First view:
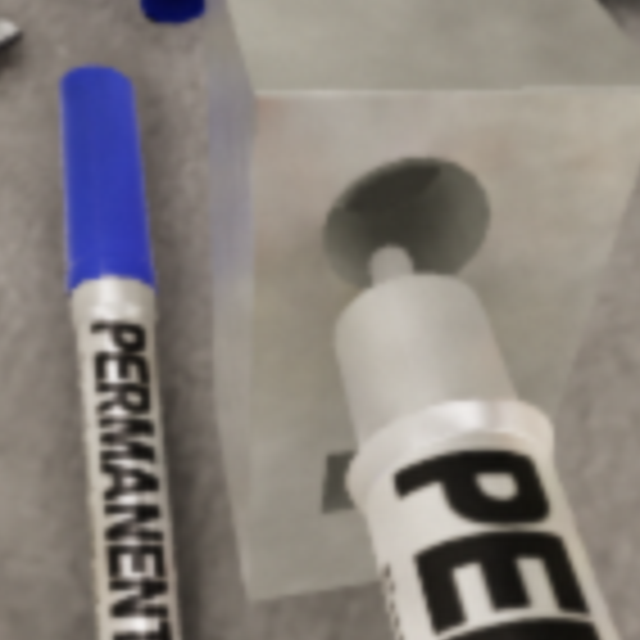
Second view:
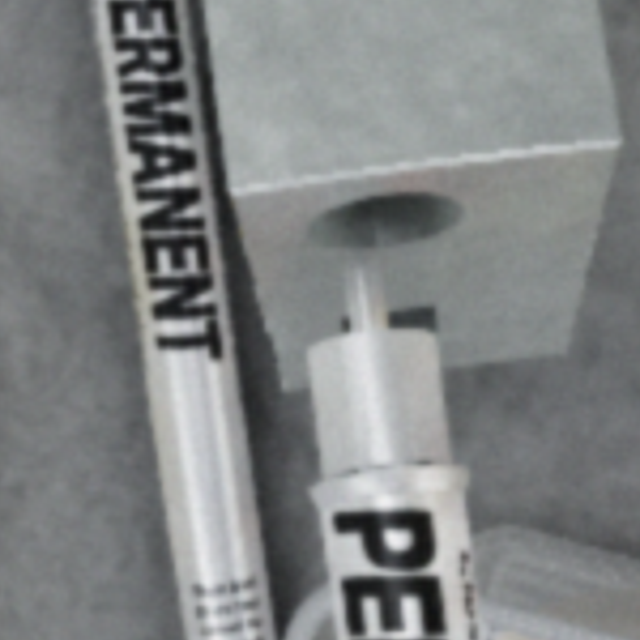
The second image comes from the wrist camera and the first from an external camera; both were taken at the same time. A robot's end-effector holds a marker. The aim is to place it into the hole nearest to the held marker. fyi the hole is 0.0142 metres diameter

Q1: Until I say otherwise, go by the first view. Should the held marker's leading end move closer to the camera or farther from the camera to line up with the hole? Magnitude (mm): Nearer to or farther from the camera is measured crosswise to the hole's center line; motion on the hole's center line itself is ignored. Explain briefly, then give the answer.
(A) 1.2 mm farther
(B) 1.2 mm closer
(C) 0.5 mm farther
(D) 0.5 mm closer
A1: The first view: leading end at [386, 252], hole at [408, 230]
The second view: leading end at [360, 255], hole at [385, 221]
Let g be the gap along the axis, d the offset away from the first view's camera, and s the offset to the right in the first view
s ≈ -2.3 mm
In the first view it looks 1.0 mm out along the axis: 0.65 g + 0.76 d + 0.02 s = 1.0
In the second view it looks 2.7 mm out along the axis: 0.94 g + 0.31 d - 0.12 s = 2.7
Solving: g = 3.0 mm, d = -1.2 mm
Answer: A
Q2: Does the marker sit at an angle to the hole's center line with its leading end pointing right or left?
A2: Right
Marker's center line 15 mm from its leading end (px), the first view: [430, 396]
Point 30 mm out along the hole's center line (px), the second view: [432, 540]
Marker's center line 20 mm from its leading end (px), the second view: [387, 470]
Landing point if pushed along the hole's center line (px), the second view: [356, 225]
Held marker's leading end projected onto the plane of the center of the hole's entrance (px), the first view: [377, 230]
